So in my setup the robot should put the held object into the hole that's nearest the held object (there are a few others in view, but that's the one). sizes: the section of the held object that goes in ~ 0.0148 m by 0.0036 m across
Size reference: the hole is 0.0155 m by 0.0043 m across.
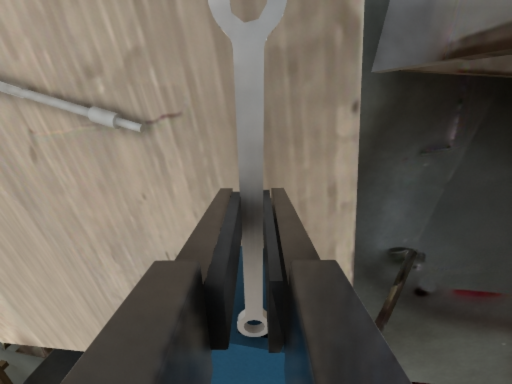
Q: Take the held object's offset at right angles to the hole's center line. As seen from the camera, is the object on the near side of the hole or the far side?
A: near

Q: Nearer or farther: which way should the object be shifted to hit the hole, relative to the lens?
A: Farther

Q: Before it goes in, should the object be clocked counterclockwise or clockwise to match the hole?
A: clockwise

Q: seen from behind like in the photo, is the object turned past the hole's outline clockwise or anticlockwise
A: anticlockwise

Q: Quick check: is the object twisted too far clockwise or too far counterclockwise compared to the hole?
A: counterclockwise
